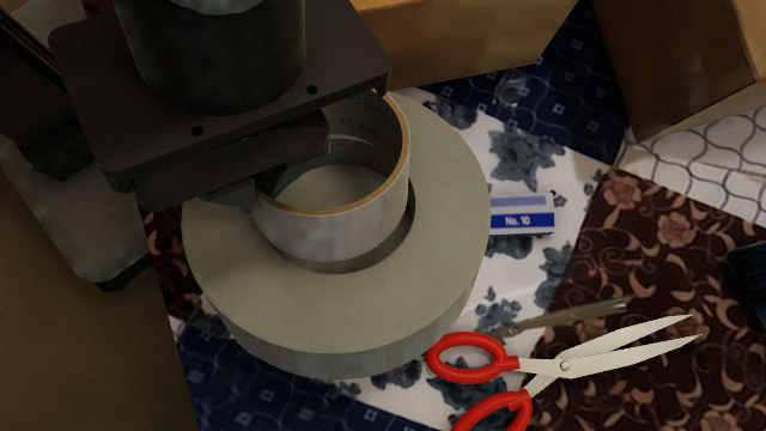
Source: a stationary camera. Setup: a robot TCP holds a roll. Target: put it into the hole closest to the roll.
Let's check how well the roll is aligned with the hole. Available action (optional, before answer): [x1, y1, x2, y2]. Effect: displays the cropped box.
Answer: [150, 70, 510, 430]
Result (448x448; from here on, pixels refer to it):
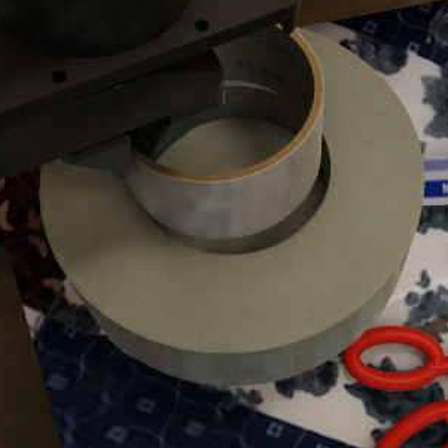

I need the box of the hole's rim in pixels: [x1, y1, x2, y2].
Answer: [134, 86, 330, 254]

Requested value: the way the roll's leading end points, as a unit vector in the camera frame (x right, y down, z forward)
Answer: [0.01, 0.50, 0.86]

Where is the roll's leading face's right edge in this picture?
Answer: (319, 139)

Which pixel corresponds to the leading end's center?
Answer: (223, 151)

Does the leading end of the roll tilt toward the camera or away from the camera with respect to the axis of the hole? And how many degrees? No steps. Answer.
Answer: Toward, 1°

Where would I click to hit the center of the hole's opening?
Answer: (232, 165)

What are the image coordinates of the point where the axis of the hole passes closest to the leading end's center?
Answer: (231, 156)

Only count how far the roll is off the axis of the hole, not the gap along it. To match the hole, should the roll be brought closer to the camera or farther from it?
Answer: Closer

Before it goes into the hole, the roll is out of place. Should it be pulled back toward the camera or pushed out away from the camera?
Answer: Pulled back

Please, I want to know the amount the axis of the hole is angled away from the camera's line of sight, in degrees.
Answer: 31°

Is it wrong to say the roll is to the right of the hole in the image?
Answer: Yes

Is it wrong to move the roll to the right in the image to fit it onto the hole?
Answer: No

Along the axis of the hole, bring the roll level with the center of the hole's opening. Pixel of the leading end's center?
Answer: (224, 160)

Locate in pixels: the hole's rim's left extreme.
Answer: (134, 177)

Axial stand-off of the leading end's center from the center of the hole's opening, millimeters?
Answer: 7.6 mm
